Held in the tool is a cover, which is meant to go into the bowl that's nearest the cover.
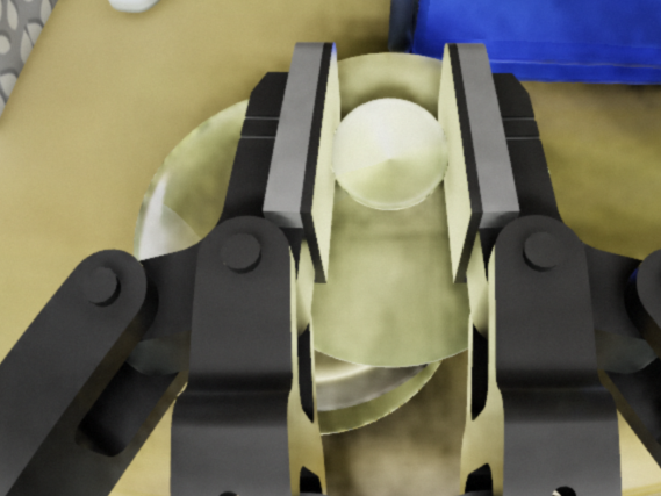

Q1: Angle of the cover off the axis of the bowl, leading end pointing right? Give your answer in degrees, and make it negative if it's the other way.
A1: 4.3
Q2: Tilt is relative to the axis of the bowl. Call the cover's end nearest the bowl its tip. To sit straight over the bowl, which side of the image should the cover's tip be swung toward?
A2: Left
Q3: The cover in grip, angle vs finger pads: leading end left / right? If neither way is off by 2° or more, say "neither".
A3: neither
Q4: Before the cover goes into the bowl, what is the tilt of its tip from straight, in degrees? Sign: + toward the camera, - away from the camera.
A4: -10.6°
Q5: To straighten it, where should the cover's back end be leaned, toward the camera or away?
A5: It should be leaned away from the camera.
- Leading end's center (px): [390, 198]
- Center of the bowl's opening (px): [300, 229]
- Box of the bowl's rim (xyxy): [143, 96, 466, 397]
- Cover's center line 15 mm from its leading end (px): [389, 176]
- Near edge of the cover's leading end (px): [407, 366]
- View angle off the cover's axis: 16.5°
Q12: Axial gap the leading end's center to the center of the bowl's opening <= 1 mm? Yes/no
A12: No
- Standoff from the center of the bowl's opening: 0.0159 m
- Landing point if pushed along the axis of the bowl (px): [387, 227]
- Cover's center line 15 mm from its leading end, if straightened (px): [394, 163]
